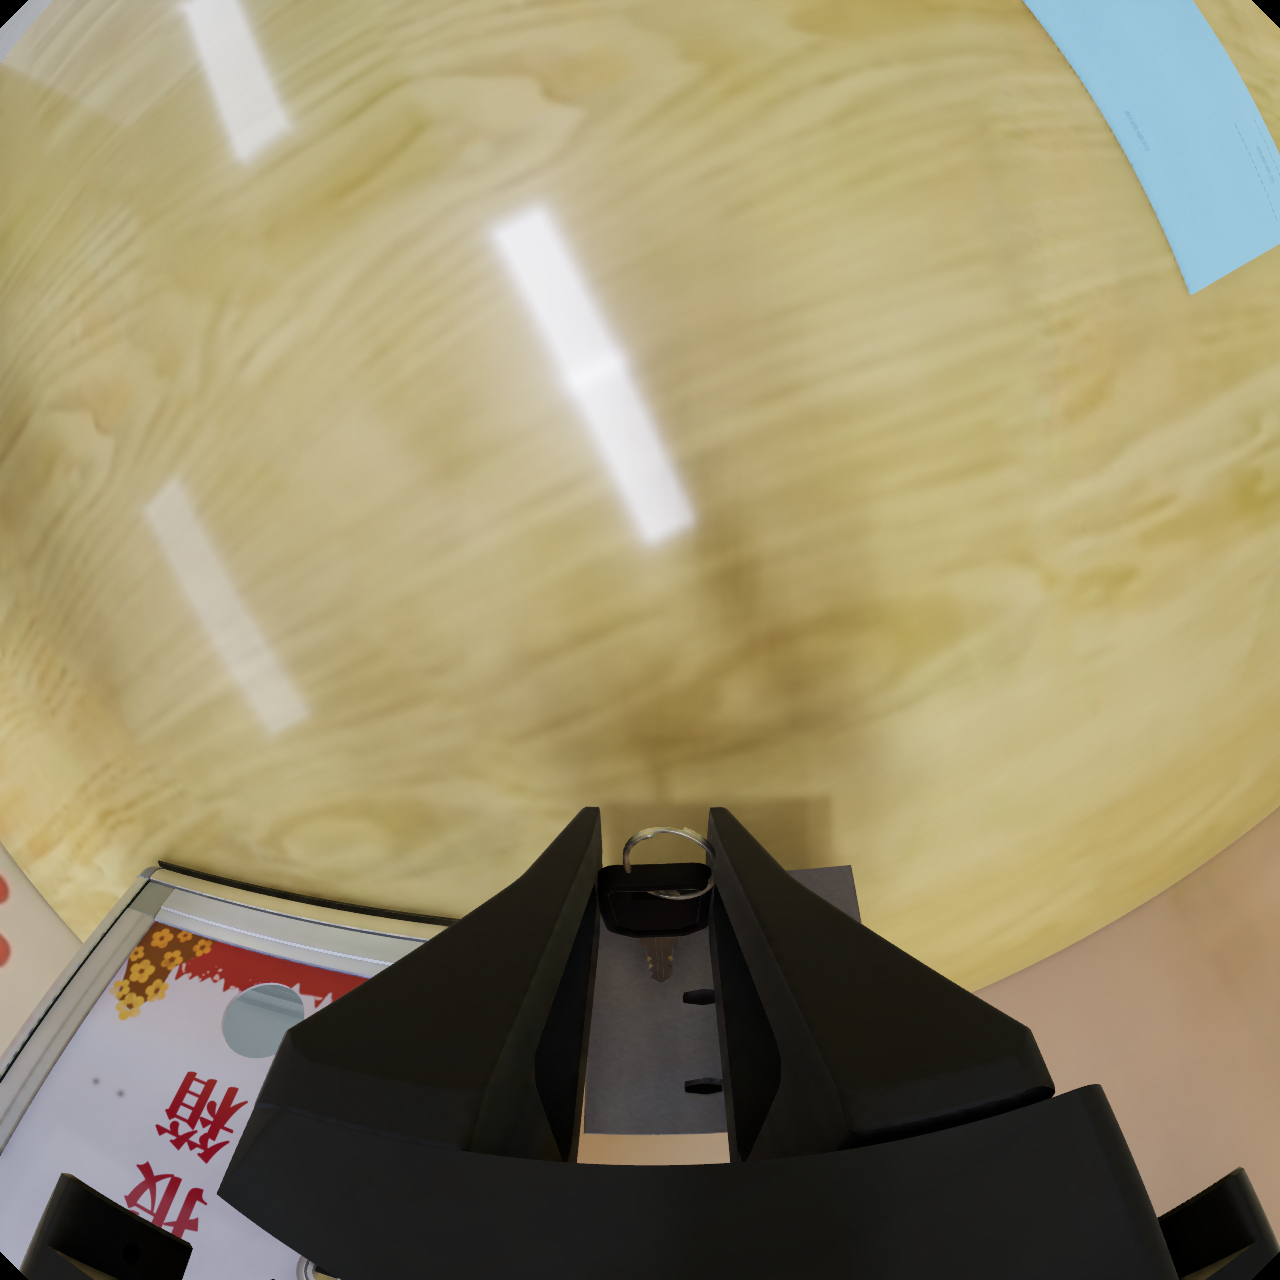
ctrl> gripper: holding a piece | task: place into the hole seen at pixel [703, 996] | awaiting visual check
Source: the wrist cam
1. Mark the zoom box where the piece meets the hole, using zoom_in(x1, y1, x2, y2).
zoom_in(530, 840, 760, 1070)
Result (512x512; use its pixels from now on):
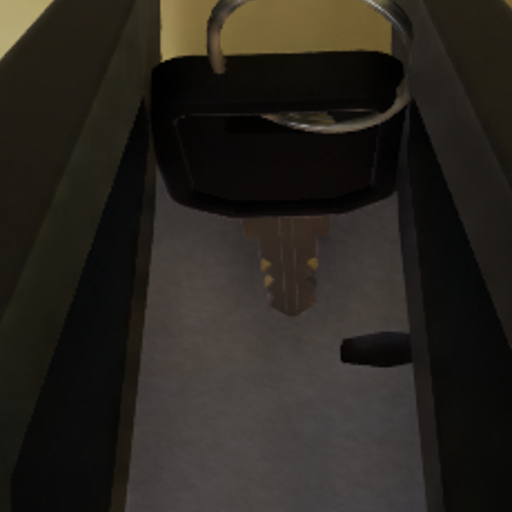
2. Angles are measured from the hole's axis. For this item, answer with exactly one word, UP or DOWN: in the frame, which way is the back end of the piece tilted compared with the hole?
UP
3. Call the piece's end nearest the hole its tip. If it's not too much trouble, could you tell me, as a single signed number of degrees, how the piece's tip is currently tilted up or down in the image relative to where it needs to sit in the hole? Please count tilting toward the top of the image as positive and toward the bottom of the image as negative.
-12°
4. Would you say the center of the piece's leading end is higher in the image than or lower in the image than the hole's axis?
higher
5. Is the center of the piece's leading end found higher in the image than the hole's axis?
yes
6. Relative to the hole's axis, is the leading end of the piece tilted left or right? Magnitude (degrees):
right, 1°
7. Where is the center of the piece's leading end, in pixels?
(292,311)
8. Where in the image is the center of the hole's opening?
(386,349)
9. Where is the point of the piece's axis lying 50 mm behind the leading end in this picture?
(272,28)
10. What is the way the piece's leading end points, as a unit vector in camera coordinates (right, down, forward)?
[0.06, 0.84, 0.54]
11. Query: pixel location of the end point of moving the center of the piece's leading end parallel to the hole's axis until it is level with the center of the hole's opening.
(293,326)
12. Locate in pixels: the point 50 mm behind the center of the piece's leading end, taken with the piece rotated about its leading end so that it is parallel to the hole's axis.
(279,148)
